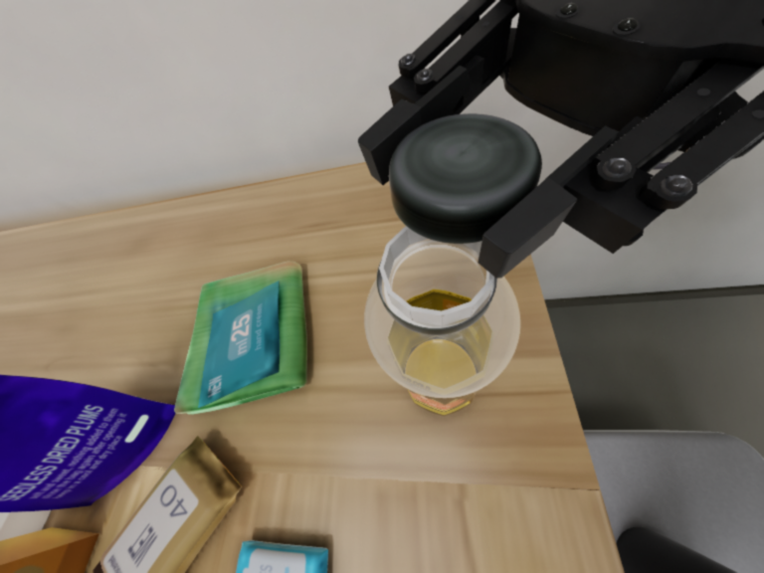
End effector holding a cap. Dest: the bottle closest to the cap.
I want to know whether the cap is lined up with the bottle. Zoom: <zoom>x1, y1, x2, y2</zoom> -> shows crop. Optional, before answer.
<zoom>320, 100, 620, 400</zoom>
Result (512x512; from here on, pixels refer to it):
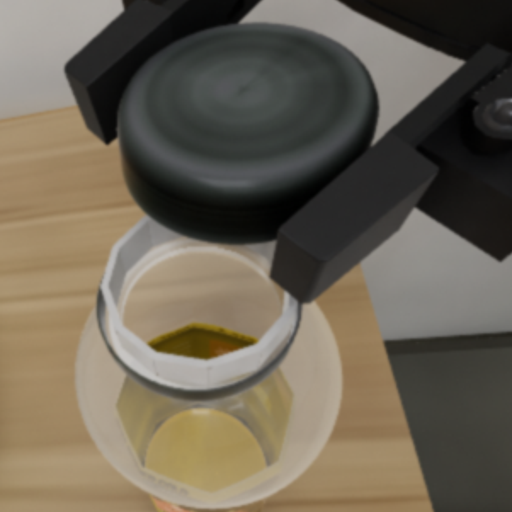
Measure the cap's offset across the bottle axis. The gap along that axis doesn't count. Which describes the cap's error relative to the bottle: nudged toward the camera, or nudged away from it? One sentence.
It's nudged away from the camera.
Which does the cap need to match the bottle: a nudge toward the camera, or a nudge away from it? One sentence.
It needs a nudge toward the camera.
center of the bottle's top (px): [197, 275]
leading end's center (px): [235, 153]
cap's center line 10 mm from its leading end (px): [240, 105]
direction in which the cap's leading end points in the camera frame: [0.16, 0.46, 0.87]
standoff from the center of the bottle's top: 8.7 mm
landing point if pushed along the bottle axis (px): [232, 187]
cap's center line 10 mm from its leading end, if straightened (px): [238, 106]
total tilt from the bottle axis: 2°
